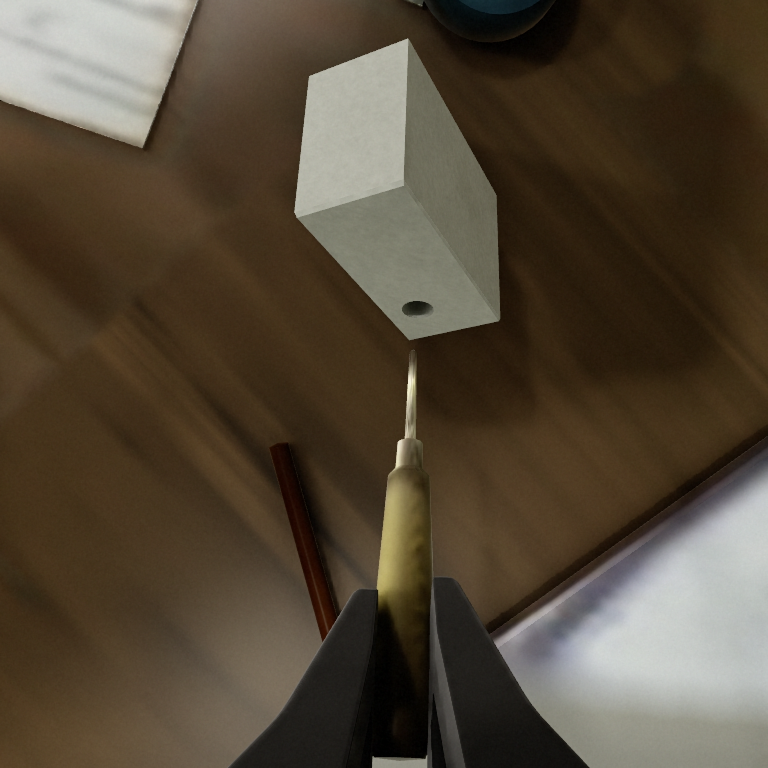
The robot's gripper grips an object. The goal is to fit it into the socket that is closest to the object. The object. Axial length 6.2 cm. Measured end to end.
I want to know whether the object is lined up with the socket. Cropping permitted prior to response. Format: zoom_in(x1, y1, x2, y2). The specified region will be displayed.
zoom_in(330, 220, 610, 500)
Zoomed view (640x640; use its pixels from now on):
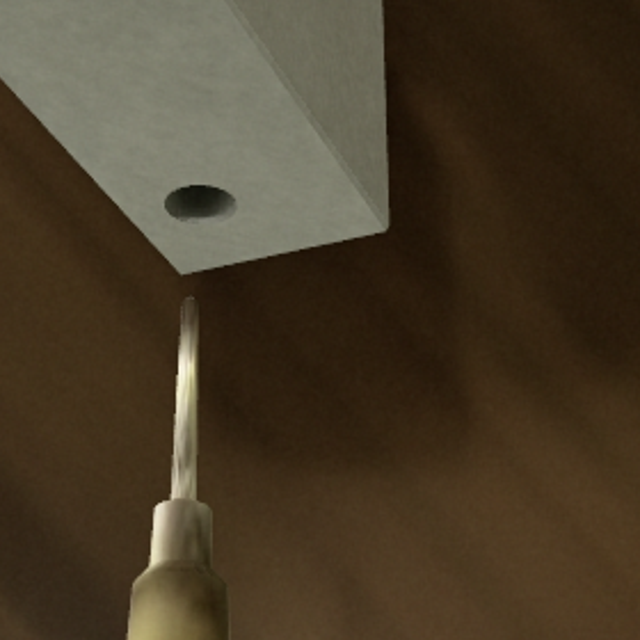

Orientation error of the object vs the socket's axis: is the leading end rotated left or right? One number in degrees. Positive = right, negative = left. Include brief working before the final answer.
Leading end at x=190, y=295
20 mm back along its center line: x=182, y=556
If it were straight, that would be at x=184, y=554
The difference has a component of 1.6 px left
At about 14.83 px/mm, that's 1.6 / 14.83 = 0.1 mm
Its back end leans asin(0.1 / 20) = 0° that way
Final answer: 0

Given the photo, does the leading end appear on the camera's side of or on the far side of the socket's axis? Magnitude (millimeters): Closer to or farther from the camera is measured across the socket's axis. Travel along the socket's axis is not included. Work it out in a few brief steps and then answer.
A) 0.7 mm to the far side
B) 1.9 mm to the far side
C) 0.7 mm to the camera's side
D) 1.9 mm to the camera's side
Leading end at x=190, y=295, socket at x=200, y=205
Gap along the axis ≈ 8.9 mm
Pushed straight in, it lands at x=192, y=191
Its miss has a component of 13.8 px towards the camera
Scale that way ≈ 7.14 px/mm
Offset = 13.8 / 7.14 = 1.9 mm
Final answer: D
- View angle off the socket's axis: 58°
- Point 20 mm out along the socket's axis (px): x=195, y=447
